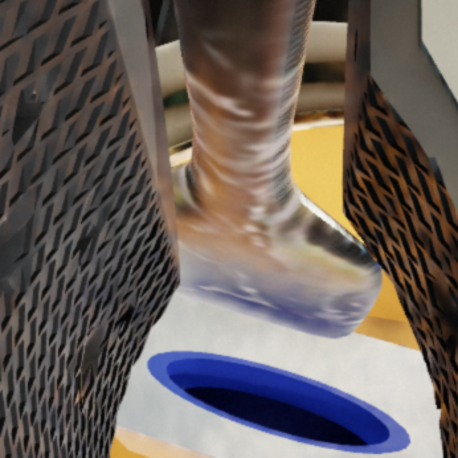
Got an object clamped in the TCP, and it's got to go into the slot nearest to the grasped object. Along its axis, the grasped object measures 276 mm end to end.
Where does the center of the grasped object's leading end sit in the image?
(240, 313)

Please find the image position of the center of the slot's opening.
(275, 401)

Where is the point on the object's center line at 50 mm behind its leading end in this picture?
(241, 236)

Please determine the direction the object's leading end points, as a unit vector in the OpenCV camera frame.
[0.11, 0.32, 0.94]

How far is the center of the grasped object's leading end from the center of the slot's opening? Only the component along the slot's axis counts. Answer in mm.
Unclear when looking along the axis: probably 15 to 40 mm. A side view would help.

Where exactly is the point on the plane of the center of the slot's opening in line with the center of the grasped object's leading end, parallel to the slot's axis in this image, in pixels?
(243, 346)

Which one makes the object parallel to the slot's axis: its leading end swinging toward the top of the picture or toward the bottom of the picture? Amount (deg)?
0 deg

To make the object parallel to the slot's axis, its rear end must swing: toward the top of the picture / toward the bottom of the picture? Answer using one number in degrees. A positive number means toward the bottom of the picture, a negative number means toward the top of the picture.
0

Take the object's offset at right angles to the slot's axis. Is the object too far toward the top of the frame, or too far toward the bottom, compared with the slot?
Too far toward the top

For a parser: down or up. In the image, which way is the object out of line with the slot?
up

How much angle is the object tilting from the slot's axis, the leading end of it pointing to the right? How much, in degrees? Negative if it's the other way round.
-1

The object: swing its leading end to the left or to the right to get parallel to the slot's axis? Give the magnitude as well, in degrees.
Right, 1 deg

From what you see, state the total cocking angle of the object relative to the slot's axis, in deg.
1 deg
